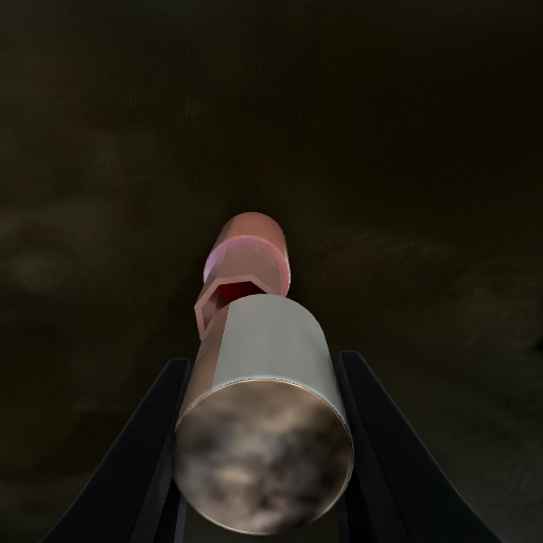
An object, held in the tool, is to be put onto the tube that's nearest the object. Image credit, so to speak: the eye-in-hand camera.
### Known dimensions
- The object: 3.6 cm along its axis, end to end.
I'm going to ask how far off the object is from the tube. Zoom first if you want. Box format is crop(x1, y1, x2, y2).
crop(150, 223, 470, 543)
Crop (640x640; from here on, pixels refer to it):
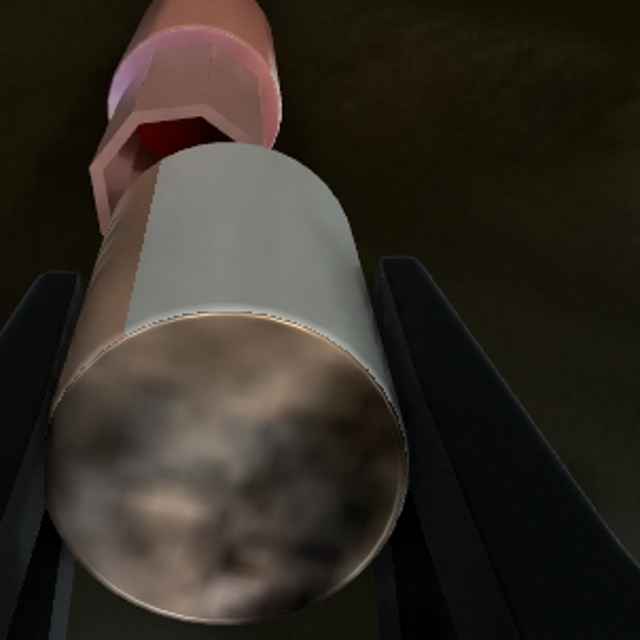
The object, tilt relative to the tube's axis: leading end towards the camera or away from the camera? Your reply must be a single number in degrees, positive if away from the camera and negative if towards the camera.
-1
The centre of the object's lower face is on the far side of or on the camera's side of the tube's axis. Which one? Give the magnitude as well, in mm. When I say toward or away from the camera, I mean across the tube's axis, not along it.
4 mm to the far side
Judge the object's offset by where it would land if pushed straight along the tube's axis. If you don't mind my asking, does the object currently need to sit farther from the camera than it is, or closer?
closer
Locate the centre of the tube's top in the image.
(181, 190)
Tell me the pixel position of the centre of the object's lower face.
(228, 258)
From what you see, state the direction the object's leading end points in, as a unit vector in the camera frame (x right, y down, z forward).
[-0.01, -0.27, 0.96]
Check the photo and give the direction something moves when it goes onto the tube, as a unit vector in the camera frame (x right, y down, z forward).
[0.00, -0.26, 0.97]
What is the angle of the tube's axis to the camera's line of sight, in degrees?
21
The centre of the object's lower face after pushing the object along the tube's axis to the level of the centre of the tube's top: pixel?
(229, 224)
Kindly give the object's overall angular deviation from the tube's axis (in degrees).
1
